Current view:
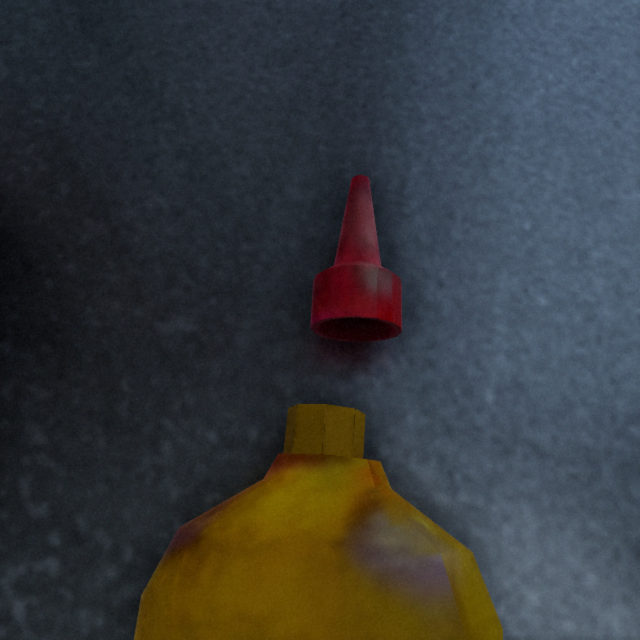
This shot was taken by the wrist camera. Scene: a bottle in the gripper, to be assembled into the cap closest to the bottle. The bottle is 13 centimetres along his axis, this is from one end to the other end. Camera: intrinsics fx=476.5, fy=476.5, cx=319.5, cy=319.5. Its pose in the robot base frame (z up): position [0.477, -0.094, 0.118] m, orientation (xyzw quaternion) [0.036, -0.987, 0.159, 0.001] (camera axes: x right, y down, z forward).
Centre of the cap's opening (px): x=356, y=329
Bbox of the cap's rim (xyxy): [317, 317, 394, 340]
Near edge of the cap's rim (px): x=357, y=317
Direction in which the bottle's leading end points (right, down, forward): [0.08, -0.93, 0.35]
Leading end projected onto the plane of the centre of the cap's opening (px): x=332, y=323
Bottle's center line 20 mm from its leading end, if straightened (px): x=319, y=519
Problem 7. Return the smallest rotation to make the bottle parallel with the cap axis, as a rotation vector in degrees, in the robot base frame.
[-3, 0, 1]
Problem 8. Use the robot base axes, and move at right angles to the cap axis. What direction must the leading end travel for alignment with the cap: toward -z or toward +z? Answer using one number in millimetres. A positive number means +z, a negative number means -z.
-3.4
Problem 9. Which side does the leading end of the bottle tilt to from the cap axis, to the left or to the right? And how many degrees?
0°
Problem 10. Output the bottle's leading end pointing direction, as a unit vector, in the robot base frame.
[-0.01, -1.00, -0.04]
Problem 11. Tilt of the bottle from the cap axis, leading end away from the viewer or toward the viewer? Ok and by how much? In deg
3° away
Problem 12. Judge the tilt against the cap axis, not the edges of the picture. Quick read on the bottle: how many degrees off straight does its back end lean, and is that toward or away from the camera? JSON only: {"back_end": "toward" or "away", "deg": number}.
{"back_end": "toward", "deg": 3}
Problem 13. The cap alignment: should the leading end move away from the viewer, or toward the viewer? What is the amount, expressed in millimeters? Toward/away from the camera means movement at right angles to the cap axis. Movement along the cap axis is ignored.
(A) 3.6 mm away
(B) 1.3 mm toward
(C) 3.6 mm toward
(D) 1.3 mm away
A
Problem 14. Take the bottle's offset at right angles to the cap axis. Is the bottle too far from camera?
No
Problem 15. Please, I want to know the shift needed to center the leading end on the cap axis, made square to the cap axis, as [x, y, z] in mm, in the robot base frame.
[-5.3, 0.0, -3.4]
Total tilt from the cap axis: 3°
